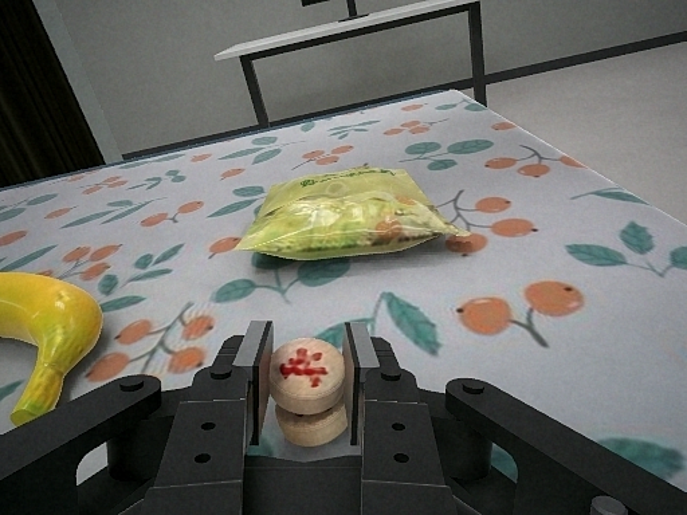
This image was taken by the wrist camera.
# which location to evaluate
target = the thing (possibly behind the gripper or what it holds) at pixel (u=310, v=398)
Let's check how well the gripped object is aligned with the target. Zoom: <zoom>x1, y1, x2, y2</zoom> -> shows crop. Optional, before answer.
<zoom>250, 330, 390, 470</zoom>
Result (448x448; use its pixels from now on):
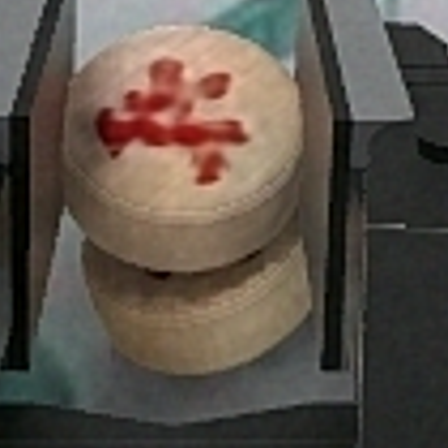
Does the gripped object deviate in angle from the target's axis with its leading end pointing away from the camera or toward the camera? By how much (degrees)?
away, 11°
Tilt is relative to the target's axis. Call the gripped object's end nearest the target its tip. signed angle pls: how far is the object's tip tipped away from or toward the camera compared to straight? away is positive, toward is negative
+11°
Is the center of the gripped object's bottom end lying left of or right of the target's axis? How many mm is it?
right, 0.2 mm
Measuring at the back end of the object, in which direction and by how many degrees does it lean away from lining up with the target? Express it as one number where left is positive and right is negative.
-12°
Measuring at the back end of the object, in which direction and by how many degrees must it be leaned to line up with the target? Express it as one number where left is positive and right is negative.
+12°
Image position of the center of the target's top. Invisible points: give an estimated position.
[194, 219]
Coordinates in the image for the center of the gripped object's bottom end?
[182, 175]
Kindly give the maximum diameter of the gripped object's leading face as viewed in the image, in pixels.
244 px
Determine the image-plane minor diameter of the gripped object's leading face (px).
195 px
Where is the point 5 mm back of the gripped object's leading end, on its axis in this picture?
[183, 141]
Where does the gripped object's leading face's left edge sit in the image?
[61, 201]
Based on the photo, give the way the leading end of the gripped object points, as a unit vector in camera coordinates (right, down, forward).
[-0.06, 0.81, 0.58]
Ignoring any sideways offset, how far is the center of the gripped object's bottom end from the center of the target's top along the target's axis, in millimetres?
6.2 mm
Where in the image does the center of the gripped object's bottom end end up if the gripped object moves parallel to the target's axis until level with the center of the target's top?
[196, 220]
